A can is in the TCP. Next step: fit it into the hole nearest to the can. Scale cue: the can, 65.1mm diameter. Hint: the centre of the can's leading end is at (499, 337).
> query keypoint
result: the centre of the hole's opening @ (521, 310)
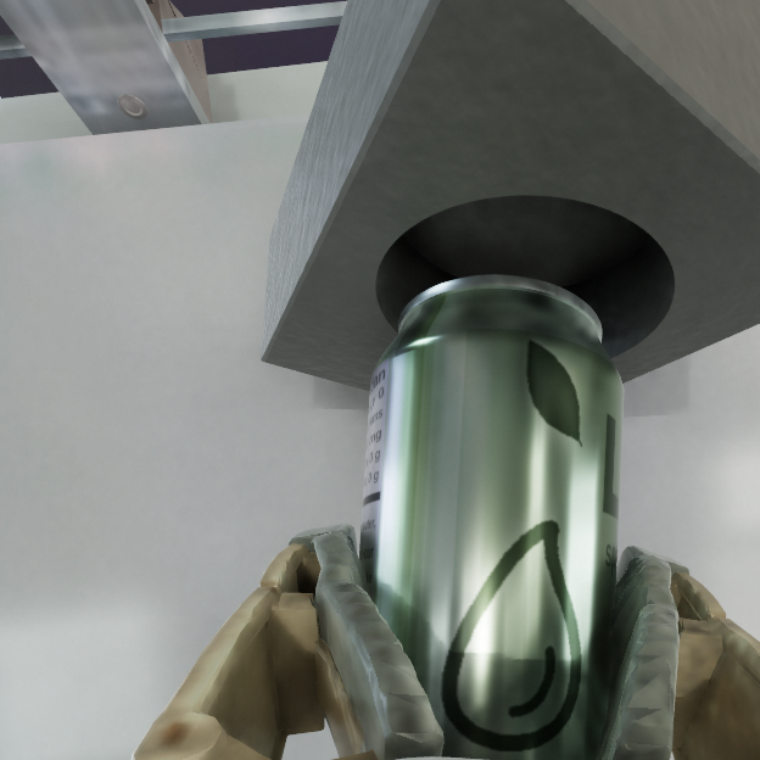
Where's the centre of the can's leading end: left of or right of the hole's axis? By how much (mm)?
Left, 5.3 mm
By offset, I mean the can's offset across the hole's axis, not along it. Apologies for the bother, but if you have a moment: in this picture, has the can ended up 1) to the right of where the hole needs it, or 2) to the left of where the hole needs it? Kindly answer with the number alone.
2
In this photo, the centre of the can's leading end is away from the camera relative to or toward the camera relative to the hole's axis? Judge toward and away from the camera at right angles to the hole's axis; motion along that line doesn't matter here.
Away
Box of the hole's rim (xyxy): [376, 196, 674, 374]
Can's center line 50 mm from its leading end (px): (489, 524)
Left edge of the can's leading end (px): (400, 334)
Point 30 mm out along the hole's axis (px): (515, 429)
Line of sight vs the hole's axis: 59.2°
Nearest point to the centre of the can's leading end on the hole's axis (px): (521, 318)
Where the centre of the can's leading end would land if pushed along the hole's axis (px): (499, 329)
